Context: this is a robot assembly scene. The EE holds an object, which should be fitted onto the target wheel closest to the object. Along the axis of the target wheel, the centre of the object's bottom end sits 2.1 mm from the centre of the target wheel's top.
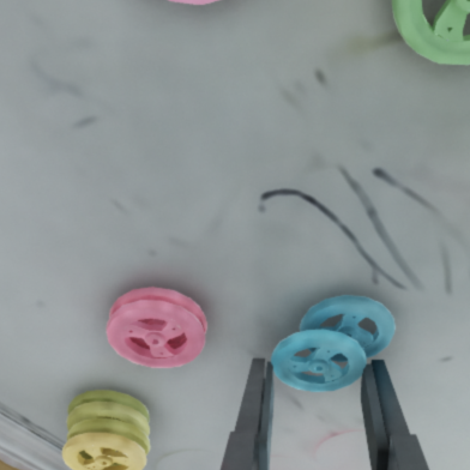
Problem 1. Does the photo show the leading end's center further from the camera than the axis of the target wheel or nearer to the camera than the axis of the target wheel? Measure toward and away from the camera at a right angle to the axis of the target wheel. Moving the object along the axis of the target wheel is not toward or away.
Further
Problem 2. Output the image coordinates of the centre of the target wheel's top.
(347, 336)
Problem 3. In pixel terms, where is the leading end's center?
(318, 355)
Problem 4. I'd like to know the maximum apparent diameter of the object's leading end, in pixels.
92 px
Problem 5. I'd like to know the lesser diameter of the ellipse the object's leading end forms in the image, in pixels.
55 px
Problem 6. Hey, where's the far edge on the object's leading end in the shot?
(320, 382)
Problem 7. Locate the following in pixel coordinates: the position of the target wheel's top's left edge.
(300, 338)
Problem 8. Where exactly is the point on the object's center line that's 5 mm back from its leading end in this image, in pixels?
(318, 368)
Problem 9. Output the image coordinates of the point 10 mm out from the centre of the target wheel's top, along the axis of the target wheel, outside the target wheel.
(349, 361)
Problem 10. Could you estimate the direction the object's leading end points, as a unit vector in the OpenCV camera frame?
[0.03, -0.71, 0.70]
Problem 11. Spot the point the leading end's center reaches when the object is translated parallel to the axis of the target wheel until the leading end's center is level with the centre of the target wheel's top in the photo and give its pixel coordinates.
(318, 350)
